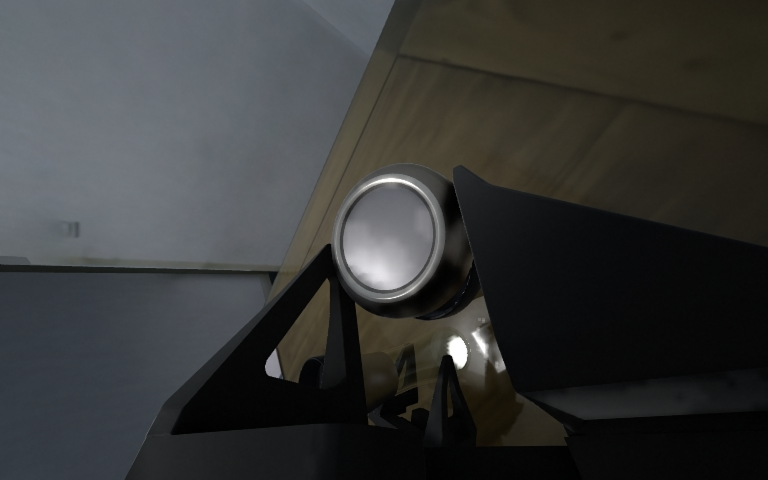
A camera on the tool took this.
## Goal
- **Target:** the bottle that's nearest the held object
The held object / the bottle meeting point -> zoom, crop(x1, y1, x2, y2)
crop(270, 90, 530, 350)
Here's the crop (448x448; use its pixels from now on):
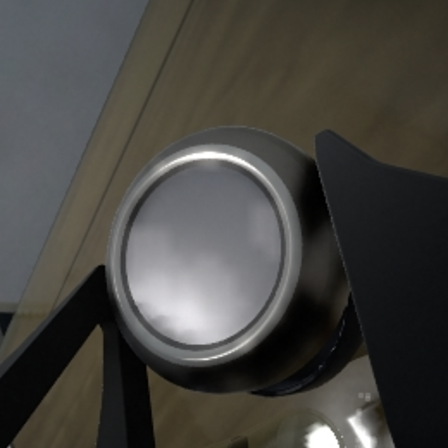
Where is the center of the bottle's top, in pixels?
(257, 293)
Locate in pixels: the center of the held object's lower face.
(220, 259)
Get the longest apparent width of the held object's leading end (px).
261 px
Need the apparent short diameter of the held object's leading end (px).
230 px
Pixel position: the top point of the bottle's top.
(269, 194)
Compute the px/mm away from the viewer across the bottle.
2.7
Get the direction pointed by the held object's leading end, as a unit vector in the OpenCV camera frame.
[0.52, 0.12, 0.84]
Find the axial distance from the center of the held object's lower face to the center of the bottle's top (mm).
24 mm
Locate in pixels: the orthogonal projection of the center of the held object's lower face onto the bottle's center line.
(199, 288)
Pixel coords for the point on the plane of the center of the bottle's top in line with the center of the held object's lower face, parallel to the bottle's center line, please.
(276, 268)
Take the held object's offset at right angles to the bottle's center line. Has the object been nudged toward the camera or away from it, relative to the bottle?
Toward it
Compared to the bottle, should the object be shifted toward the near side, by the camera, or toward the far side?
Toward the far side, 6 mm.
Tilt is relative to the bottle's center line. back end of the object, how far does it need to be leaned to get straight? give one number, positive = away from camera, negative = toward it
+15°
